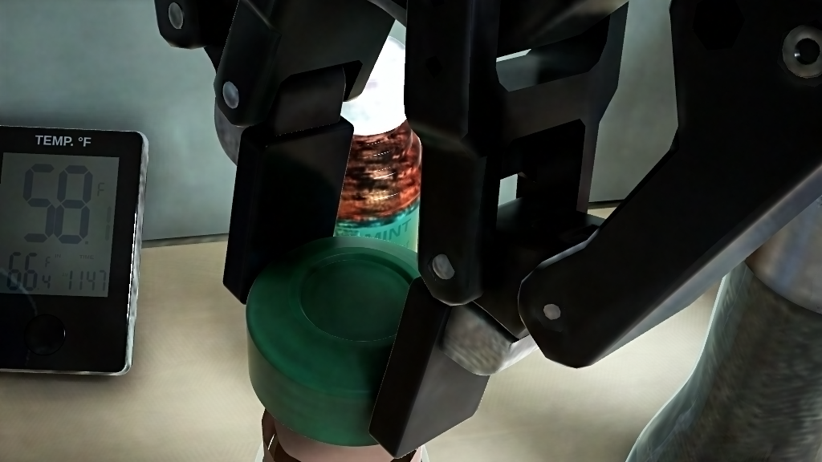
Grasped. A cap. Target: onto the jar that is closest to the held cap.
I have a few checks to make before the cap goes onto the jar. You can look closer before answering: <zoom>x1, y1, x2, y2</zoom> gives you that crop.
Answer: <zoom>200, 102, 560, 462</zoom>
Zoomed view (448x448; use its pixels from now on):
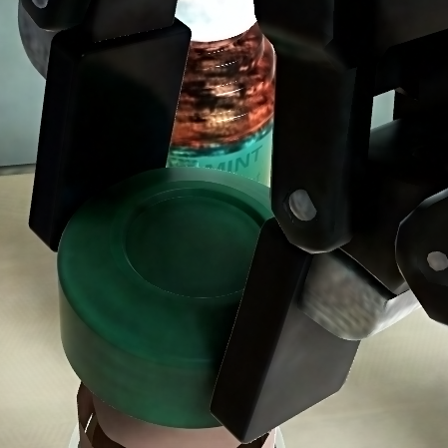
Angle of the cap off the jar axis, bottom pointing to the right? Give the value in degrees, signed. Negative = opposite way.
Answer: -4
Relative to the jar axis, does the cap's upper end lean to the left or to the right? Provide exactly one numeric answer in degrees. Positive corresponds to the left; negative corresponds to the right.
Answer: -4
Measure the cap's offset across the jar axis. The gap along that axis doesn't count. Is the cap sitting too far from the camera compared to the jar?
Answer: No
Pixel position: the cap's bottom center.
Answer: [187, 325]
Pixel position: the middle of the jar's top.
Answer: [178, 394]
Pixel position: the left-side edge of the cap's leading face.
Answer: [60, 319]
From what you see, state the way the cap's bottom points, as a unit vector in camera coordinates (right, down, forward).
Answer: [-0.12, 0.75, 0.65]
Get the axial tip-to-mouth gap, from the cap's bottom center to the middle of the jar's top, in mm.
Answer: 24 mm
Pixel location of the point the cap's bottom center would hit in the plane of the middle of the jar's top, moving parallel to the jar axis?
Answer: [186, 416]
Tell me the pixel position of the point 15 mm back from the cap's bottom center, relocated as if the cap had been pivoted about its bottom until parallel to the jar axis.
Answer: [189, 260]
